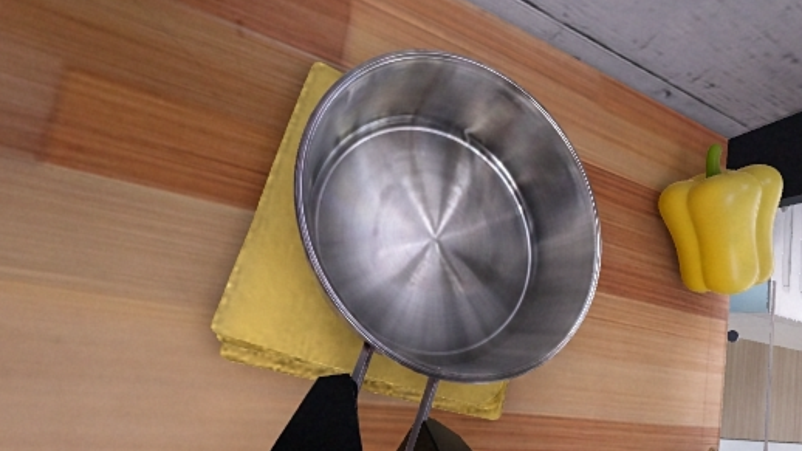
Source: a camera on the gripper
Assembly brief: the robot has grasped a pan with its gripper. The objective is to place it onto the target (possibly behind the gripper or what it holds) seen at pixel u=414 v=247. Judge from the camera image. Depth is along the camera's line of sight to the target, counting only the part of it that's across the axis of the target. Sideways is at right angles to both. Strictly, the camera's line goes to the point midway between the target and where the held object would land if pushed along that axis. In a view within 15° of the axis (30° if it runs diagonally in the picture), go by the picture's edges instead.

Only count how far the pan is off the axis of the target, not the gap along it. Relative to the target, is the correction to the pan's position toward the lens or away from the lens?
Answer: Toward the lens
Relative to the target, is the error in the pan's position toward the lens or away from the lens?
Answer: Away from the lens
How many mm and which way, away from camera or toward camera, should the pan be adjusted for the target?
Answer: 5.6 mm toward the camera.
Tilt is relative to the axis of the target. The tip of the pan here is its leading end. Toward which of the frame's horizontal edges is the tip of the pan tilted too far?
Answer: Toward the bottom edge
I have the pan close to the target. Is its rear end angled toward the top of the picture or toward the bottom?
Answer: Top
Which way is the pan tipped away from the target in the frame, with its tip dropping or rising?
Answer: dropping
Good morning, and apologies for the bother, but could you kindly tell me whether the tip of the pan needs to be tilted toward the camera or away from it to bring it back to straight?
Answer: Away
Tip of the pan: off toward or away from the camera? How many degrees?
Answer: Toward, 6°
